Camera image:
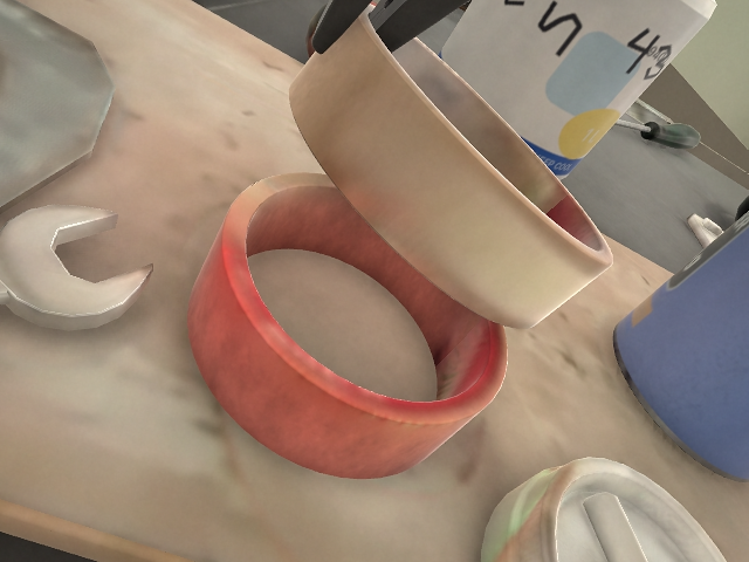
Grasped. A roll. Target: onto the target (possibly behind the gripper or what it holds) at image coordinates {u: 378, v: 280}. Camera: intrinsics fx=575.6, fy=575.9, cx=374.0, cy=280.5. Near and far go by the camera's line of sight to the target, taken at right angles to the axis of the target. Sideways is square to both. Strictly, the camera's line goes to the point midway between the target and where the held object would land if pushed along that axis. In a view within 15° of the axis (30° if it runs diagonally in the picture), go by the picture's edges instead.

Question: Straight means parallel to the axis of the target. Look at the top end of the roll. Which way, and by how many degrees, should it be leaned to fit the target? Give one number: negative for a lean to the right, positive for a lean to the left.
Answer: +8°
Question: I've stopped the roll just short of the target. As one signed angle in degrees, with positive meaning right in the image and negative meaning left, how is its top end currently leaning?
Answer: 8°
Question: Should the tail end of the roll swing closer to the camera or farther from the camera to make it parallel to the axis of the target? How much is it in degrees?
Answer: closer, 12°
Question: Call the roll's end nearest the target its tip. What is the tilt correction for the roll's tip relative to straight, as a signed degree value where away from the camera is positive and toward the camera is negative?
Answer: +12°
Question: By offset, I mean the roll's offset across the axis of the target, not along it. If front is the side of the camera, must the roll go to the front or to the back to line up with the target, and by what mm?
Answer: To the front, 17.8 mm.
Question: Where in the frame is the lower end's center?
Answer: (423, 197)
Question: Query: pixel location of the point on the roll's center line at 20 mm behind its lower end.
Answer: (480, 138)
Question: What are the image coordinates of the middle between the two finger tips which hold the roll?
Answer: (331, 56)
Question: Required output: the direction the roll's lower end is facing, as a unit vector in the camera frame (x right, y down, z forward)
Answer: [-0.65, 0.63, 0.41]
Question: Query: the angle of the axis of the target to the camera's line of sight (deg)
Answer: 54°
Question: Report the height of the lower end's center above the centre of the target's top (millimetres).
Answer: 16.2 mm
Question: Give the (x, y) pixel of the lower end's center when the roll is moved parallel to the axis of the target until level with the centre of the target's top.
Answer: (391, 240)
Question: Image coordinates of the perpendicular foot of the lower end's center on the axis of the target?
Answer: (413, 234)
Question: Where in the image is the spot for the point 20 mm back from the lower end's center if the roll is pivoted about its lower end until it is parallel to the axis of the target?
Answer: (468, 134)
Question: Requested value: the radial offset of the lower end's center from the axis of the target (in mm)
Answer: 18.2 mm
